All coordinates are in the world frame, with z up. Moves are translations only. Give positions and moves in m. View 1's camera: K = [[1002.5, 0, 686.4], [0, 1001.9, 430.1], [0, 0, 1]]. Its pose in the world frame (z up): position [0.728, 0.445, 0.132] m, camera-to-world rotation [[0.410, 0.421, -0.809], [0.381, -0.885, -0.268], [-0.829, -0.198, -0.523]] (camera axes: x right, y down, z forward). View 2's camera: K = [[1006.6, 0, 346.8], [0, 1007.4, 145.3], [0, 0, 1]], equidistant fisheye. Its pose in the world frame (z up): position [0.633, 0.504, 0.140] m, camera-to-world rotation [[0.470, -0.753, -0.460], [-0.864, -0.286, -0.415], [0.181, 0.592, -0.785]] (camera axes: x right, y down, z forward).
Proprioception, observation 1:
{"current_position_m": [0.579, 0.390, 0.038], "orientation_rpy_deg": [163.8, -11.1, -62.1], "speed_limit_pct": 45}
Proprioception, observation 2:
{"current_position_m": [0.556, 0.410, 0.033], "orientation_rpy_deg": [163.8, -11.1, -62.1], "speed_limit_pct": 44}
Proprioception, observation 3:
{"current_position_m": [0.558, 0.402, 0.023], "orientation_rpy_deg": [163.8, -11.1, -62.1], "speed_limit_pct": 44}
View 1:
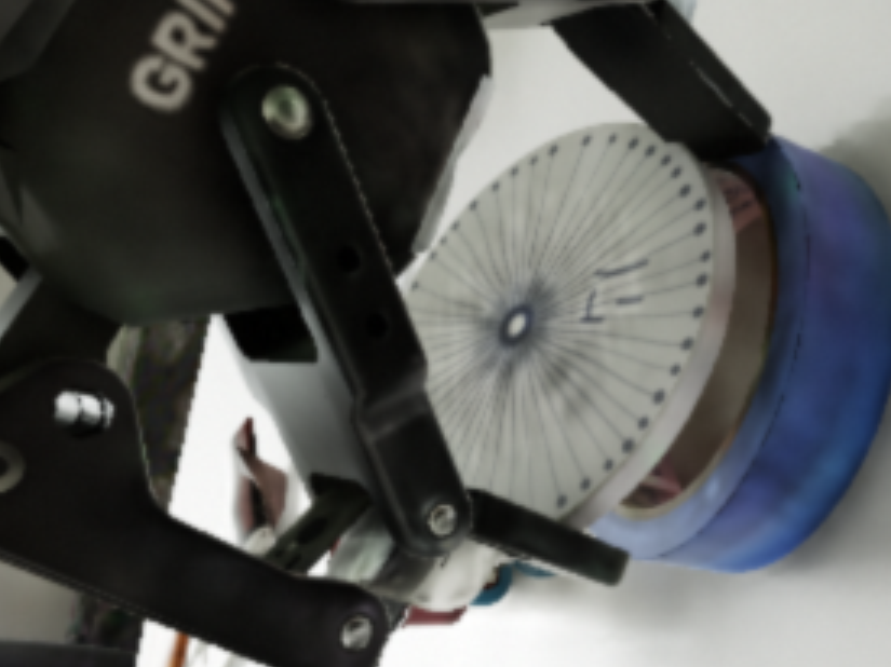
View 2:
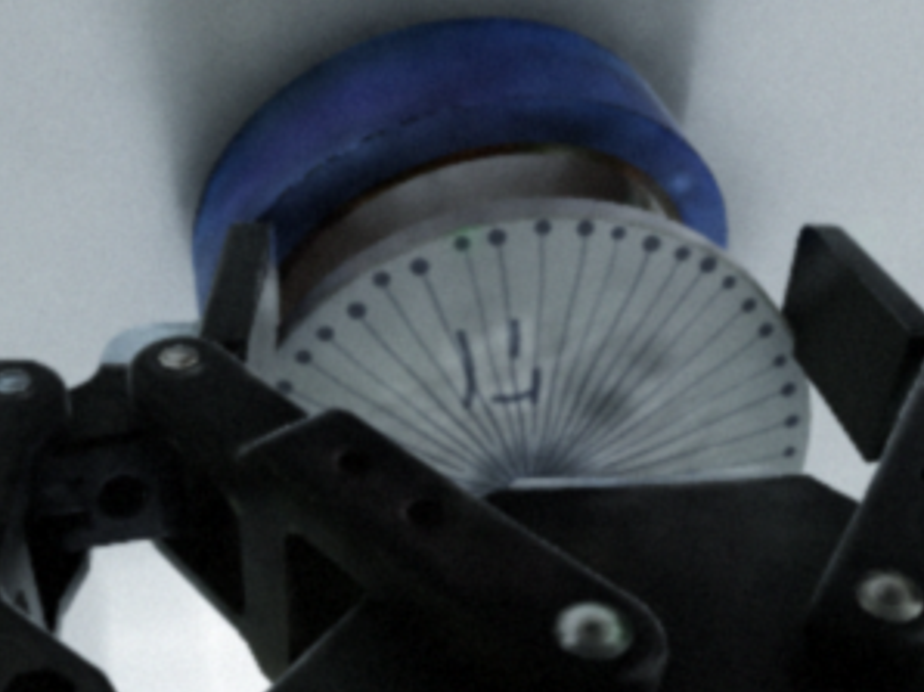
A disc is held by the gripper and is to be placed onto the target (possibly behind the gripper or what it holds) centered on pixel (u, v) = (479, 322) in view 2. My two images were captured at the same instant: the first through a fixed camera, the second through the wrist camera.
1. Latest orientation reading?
[163.8, -11.1, -62.1]

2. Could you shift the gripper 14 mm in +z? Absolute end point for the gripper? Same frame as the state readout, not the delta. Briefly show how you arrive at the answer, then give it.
Now at [0.558, 0.402, 0.023]
Move by [0.000, 0.000, 0.014]
x: 0.558 + 0.000 = 0.558
y: 0.402 + 0.000 = 0.402
z: 0.023 + 0.014 = 0.037
Answer: [0.558, 0.402, 0.037]
